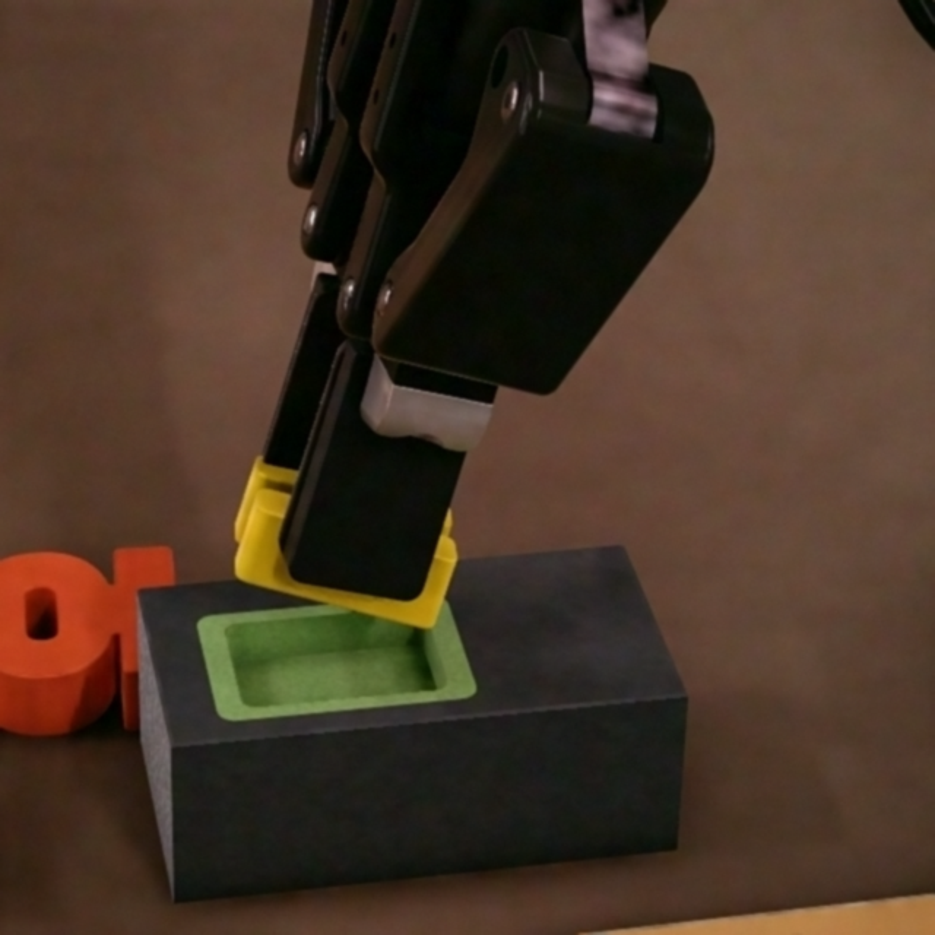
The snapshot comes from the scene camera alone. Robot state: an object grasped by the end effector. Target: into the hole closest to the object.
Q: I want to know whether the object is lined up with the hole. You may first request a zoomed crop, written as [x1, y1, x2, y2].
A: [120, 350, 570, 800]
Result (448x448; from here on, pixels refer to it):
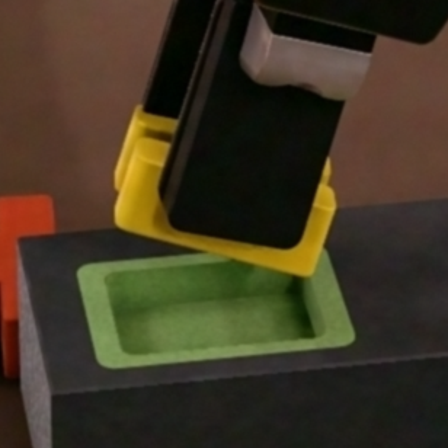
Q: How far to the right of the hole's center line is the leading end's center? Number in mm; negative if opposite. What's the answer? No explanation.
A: -0.5
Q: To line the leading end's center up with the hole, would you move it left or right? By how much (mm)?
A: Right, 0.5 mm
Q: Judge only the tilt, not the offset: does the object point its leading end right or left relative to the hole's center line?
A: Left
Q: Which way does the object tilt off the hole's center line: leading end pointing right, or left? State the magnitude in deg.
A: Left, 16°
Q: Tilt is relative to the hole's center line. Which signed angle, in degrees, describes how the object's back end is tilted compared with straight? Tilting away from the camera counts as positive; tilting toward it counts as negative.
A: +10°
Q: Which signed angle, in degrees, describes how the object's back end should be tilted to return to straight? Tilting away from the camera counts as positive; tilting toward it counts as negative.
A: -10°
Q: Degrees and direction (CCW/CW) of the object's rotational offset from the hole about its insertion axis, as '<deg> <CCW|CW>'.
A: 9 CW
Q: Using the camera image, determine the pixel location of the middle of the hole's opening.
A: [214, 304]
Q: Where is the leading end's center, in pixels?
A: [212, 225]
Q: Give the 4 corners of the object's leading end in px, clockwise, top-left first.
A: [113, 170], [305, 221], [313, 281], [114, 229]
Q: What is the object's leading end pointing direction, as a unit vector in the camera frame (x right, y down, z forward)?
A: [-0.30, 0.88, 0.36]
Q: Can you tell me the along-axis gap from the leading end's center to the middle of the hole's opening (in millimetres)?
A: 15.2 mm
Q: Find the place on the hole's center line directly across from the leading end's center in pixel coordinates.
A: [215, 225]
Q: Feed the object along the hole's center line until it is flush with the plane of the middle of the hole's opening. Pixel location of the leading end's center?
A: [211, 303]
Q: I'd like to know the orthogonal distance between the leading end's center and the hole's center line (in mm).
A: 0.5 mm
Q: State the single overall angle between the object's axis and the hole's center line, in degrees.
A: 19°
